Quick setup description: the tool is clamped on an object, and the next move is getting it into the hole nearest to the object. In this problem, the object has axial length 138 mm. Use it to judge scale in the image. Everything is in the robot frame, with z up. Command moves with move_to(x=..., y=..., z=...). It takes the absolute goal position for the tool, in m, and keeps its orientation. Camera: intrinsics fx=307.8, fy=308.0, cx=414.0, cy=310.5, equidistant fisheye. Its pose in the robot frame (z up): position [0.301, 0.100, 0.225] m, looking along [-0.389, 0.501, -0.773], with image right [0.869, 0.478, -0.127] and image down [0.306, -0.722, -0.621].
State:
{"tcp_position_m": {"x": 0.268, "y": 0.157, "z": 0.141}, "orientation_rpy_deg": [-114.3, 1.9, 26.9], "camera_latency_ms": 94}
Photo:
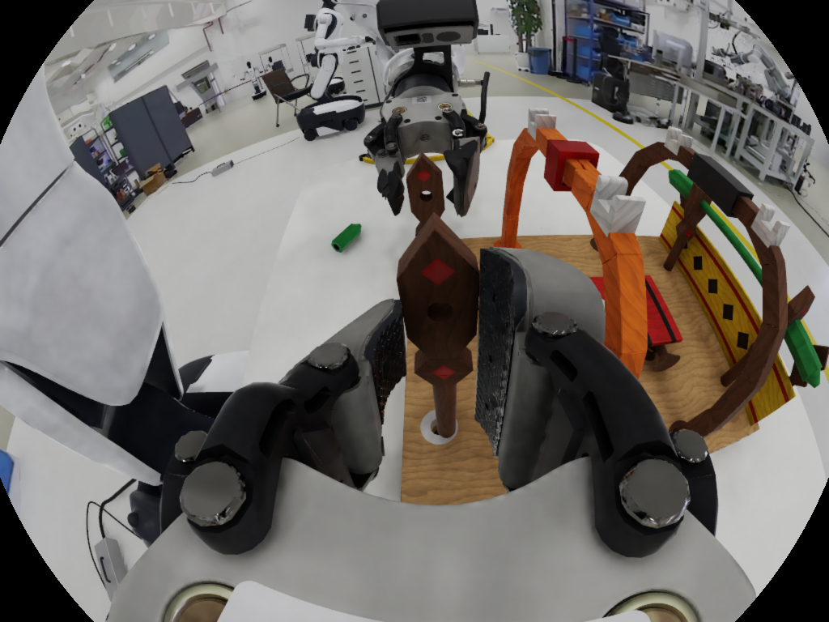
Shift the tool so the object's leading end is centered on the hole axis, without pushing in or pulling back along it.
move_to(x=0.261, y=0.160, z=0.141)

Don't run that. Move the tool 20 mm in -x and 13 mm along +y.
move_to(x=0.248, y=0.170, z=0.141)
